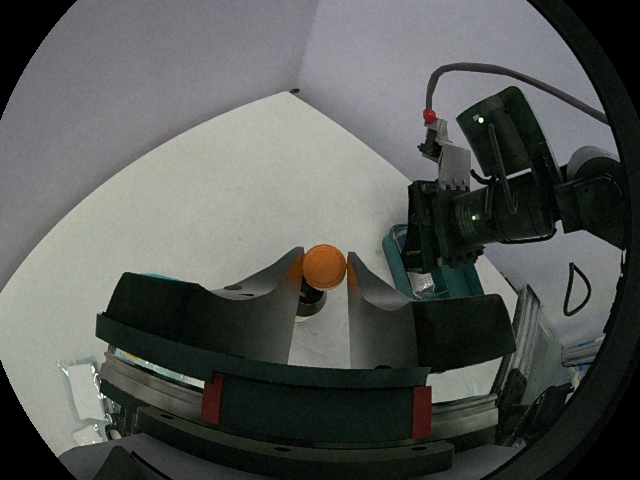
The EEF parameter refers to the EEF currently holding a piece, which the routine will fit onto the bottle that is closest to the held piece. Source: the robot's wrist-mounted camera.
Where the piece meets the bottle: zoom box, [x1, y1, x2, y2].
[270, 220, 370, 320]
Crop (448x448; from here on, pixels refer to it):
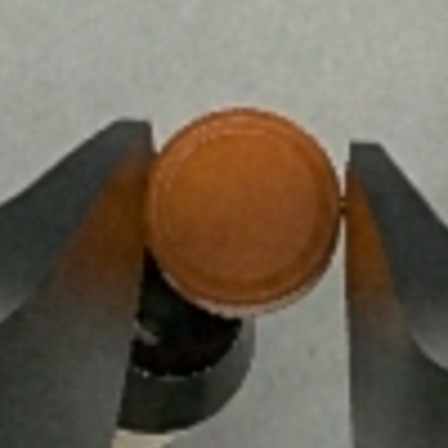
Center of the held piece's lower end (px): (244, 222)
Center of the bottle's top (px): (186, 280)
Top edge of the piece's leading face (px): (243, 130)
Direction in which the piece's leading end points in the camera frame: [0.05, 0.27, 0.96]
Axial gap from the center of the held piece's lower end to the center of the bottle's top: 29.0 mm
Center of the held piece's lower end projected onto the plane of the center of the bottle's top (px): (202, 276)
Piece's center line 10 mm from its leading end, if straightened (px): (262, 200)
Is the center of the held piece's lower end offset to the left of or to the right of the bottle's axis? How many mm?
2.8 mm right
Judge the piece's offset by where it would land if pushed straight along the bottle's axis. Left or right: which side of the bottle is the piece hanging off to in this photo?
right
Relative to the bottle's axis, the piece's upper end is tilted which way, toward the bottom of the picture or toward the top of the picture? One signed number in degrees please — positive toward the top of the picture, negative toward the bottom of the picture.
-11
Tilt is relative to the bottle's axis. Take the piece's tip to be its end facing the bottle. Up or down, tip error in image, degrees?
Up 11°
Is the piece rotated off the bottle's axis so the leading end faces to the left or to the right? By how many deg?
17° right
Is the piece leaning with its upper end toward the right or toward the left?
Its upper end is leaning toward the left.
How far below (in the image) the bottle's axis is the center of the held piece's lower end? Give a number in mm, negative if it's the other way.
-1.0
